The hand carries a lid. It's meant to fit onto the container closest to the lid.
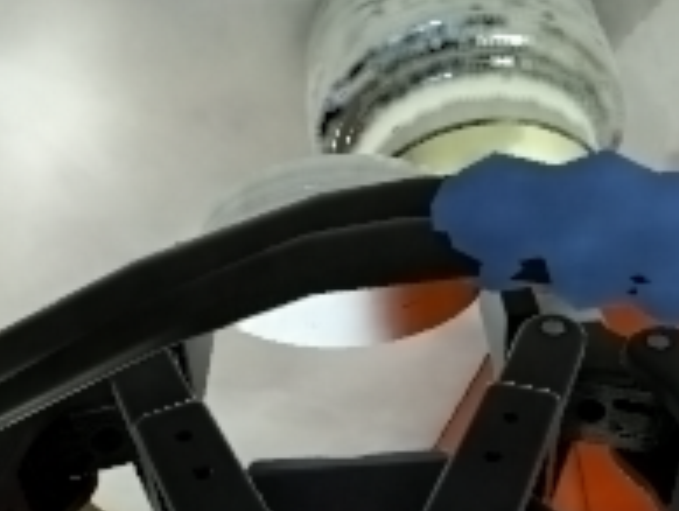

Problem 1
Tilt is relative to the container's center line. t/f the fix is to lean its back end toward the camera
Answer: true
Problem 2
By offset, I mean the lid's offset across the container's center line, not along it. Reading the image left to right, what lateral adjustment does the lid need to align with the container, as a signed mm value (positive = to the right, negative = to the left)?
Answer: +33 mm
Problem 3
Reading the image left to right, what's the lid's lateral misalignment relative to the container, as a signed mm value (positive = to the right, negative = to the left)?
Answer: -33 mm
